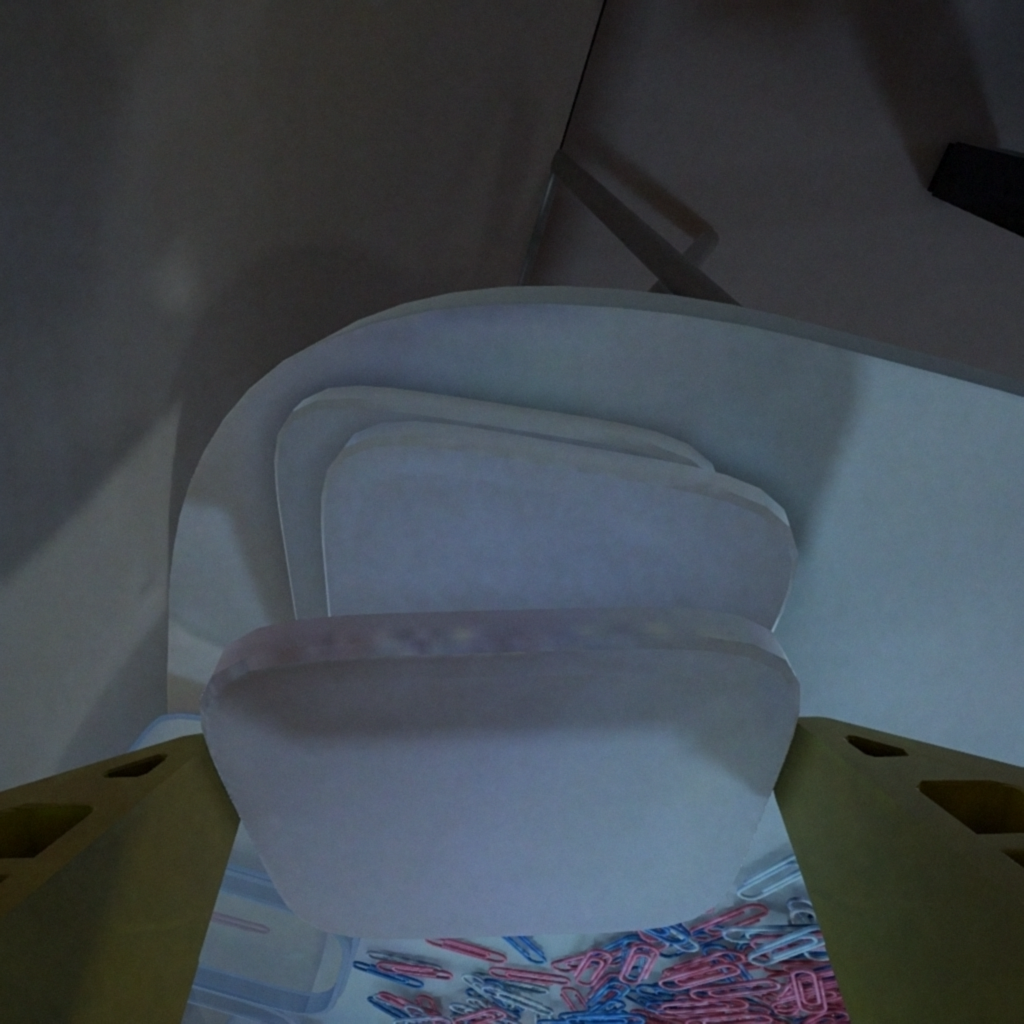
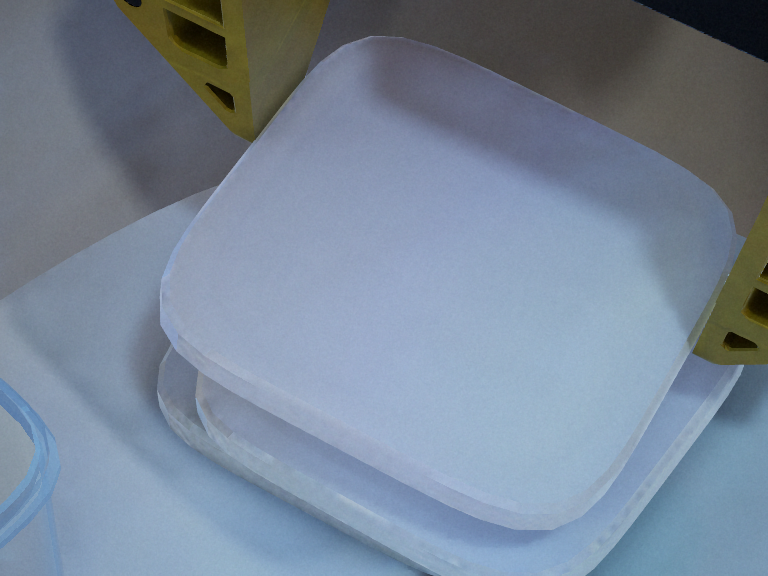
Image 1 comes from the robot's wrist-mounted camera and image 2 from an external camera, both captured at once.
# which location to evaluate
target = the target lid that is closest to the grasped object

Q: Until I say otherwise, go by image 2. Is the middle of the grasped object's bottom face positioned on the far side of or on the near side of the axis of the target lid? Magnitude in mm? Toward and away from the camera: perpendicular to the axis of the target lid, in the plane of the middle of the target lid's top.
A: 6 mm to the near side

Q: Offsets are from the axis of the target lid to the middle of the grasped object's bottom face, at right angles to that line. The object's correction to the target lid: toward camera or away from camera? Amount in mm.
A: Away from camera, 6 mm.

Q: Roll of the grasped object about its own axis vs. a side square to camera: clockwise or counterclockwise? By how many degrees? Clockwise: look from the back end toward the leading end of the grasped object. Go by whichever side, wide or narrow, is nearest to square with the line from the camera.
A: 15.2° clockwise

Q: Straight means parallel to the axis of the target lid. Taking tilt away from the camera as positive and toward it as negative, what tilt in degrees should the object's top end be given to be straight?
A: +4.7°

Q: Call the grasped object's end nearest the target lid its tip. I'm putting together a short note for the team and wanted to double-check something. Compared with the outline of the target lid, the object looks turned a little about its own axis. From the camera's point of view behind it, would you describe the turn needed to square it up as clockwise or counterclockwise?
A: Clockwise

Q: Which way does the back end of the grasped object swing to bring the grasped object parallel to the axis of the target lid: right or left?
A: left

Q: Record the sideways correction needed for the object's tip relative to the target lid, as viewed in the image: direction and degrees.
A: Right, 9.2°

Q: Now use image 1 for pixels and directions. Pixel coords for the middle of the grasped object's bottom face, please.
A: (505, 790)

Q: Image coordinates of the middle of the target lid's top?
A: (532, 645)

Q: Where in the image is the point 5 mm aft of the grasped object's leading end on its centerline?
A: (505, 821)

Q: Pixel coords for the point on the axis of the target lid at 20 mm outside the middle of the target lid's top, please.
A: (516, 738)

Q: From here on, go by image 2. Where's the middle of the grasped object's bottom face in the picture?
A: (452, 275)

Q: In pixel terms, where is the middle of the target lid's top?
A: (476, 347)

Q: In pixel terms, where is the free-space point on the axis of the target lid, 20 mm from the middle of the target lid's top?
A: (476, 271)

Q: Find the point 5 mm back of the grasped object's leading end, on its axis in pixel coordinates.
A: (457, 257)

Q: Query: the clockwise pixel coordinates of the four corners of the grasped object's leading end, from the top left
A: (355, 25), (762, 223), (566, 569), (116, 332)

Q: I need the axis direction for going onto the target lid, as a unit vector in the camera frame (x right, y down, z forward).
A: [0.02, 0.66, 0.75]

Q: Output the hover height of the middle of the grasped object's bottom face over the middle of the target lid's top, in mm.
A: 25

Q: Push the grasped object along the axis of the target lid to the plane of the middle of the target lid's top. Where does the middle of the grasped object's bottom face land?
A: (453, 372)

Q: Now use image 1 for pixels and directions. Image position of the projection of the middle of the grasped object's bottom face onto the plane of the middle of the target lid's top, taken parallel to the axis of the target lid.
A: (526, 669)
